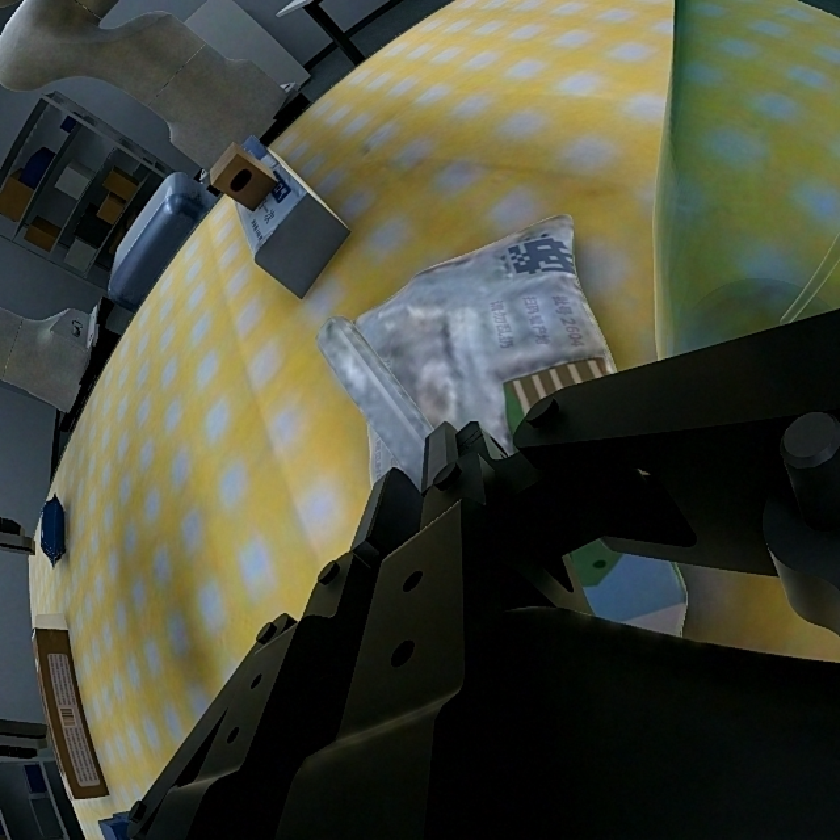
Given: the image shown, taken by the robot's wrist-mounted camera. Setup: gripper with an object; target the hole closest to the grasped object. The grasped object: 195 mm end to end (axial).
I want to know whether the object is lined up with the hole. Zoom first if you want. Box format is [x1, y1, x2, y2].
[110, 60, 550, 500]
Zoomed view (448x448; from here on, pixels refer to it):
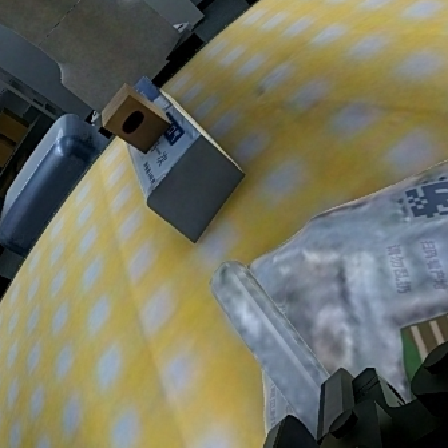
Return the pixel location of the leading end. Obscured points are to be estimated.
[220, 267]
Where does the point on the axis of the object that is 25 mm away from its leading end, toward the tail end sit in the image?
[258, 322]
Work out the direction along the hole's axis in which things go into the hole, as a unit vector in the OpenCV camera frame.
[-0.43, -0.74, 0.52]
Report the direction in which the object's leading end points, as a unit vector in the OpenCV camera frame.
[-0.55, -0.77, 0.31]
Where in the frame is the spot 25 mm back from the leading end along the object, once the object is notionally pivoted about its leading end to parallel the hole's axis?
[245, 317]
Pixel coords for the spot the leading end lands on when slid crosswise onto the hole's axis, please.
[190, 280]
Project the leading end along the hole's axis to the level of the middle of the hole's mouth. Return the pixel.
[148, 115]
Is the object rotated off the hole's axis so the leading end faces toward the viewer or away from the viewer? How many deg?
12° toward
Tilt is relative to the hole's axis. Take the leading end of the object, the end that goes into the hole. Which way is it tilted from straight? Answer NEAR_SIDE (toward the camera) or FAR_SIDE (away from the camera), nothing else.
NEAR_SIDE
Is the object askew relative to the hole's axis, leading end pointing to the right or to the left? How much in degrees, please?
7° left
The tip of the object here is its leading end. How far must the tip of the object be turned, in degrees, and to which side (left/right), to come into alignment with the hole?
7 degrees, right
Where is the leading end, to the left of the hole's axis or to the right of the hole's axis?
right
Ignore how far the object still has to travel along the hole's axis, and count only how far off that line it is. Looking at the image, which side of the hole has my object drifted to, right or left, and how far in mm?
Right, 11 mm
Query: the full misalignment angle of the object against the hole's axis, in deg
14
